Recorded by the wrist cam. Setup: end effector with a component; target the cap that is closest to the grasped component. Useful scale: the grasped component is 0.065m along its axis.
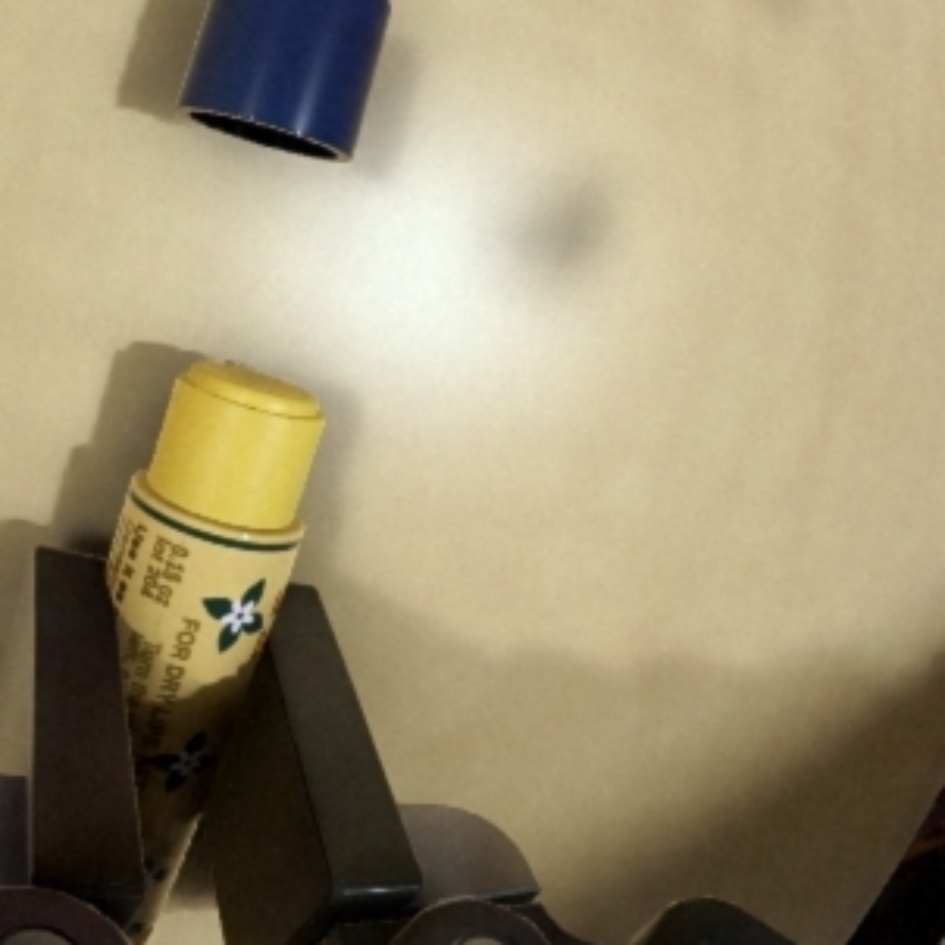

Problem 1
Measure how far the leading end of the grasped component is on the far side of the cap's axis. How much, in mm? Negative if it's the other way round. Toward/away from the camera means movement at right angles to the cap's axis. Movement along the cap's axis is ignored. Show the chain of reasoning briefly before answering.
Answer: Leading end at x=256, y=379, cap at x=263, y=135
Gap along the axis ≈ 20.4 mm
Pushed straight in, it lands at x=322, y=154
Its miss has a component of 1.9 px further from the camera
Scale that way ≈ 1.38 px/mm
Offset = 1.9 / 1.38 = 1.4 mm
So: 1.4
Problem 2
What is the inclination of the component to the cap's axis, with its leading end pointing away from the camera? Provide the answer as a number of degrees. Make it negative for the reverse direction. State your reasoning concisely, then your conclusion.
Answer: If it were straight, the component would be seen about 99° from end-on
It's seen about 98° from end-on
Its tail end leans 99 - 98 = 1° nearer to the camera, so its leading end points further from the camera
So: 1
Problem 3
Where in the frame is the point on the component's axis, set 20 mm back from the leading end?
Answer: x=193, y=583
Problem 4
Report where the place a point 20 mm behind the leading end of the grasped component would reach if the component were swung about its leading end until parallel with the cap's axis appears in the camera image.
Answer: x=193, y=582
